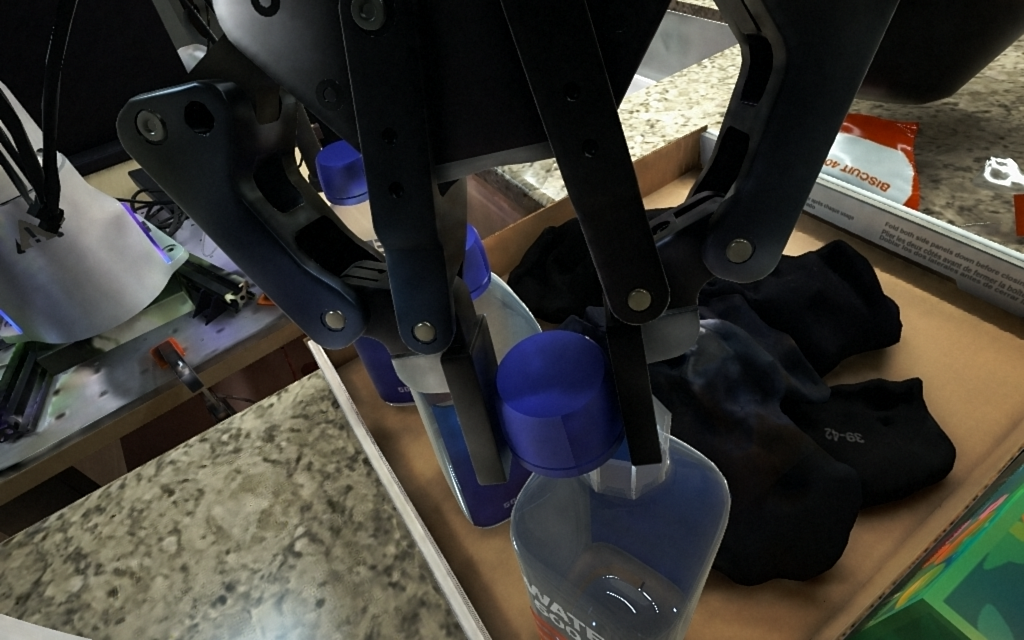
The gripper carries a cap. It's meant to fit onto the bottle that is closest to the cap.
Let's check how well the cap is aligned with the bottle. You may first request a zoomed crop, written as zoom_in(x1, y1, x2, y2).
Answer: zoom_in(340, 240, 690, 590)
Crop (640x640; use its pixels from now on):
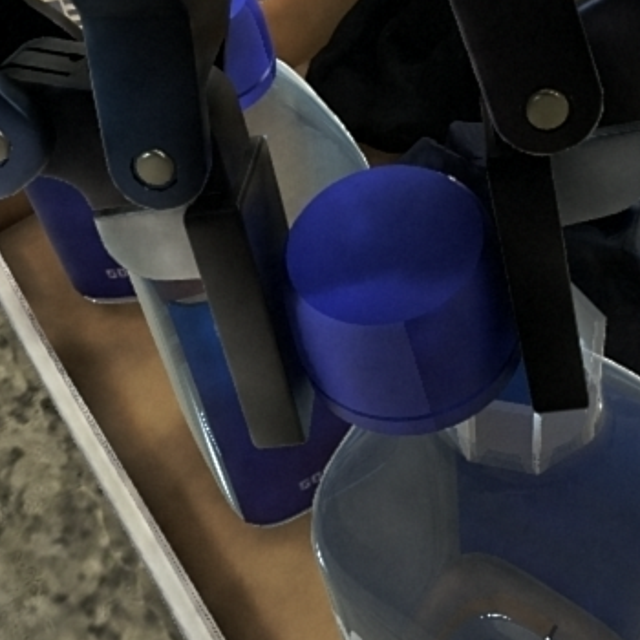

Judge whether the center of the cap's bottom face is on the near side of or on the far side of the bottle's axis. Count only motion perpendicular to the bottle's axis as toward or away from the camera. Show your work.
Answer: Lower end at x=412, y=334, bottle at x=514, y=333
Gap along the axis ≈ 4.5 mm
Pushed straight on, it lands at x=414, y=351
Its miss has a component of 14.5 px to the near side
Scale that way ≈ 6.03 px/mm
Offset = 14.5 / 6.03 = 2.4 mm
=> Near side

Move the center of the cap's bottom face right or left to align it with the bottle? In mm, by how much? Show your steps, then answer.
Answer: Lower end at x=412, y=334, bottle at x=514, y=333
Gap along the axis ≈ 4.5 mm
Pushed straight on, it lands at x=414, y=351
Its miss has a component of 101.4 px left
Scale that way ≈ 7.07 px/mm
Offset = 101.4 / 7.07 = 14.3 mm
=> 14.3 mm right

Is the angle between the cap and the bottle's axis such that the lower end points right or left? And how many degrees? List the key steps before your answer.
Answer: Lower end at x=412, y=334
20 mm back along its center line: x=384, y=247
If it were straight, that would be at x=400, y=246
The difference has a component of 15.9 px left
At about 7.96 px/mm, that's 15.9 / 7.96 = 2.0 mm
Its top leans asin(2.0 / 20) = 6° that way, so its lower end points right
=> 6° right
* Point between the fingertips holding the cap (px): x=418, y=386
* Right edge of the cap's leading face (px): x=526, y=324
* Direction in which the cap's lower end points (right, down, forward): [0.24, 0.68, 0.69]
